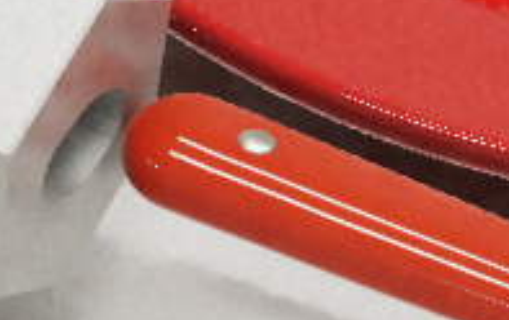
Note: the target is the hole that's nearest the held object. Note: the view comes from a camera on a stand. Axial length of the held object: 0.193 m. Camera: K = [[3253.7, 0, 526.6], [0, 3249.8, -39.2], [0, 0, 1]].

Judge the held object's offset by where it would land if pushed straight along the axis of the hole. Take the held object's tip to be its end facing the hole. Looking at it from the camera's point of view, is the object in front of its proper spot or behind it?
behind

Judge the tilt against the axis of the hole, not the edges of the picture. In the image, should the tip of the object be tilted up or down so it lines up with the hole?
up

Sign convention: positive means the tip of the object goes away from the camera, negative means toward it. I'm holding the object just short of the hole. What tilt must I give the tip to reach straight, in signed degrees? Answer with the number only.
6

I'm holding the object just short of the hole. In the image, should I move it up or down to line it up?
down

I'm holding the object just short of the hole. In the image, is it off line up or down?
up
